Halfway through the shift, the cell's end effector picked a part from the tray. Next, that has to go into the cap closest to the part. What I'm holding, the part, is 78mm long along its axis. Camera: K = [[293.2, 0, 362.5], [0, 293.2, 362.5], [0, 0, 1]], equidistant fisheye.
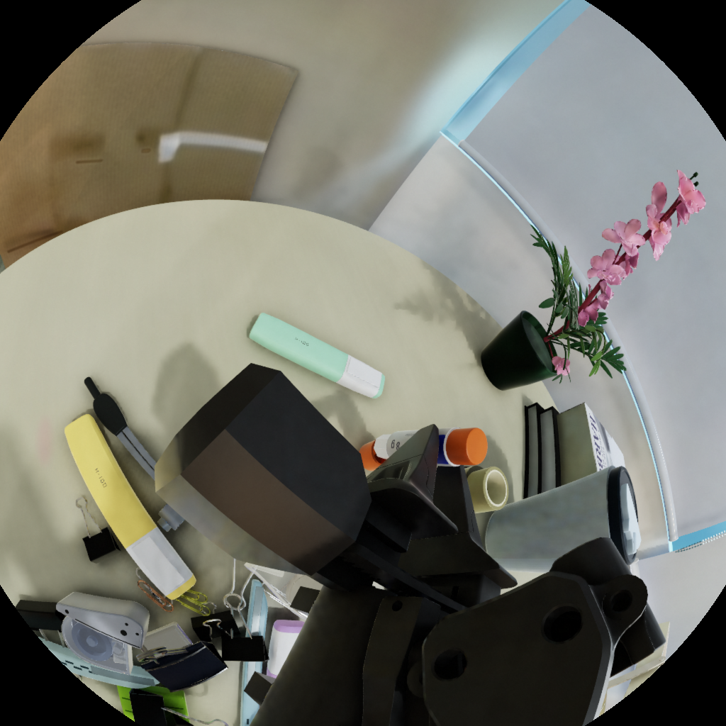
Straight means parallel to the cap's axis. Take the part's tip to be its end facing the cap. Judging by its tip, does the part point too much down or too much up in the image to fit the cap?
up
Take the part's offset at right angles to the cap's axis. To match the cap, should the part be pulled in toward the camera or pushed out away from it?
Pushed out
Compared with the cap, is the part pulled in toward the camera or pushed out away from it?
Pulled in
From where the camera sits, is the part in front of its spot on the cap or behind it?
in front
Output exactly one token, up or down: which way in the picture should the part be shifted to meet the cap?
down
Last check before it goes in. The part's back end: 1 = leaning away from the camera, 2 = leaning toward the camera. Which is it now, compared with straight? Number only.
2
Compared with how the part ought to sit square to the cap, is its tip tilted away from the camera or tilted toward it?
Away from the camera
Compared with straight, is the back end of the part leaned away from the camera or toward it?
Toward the camera
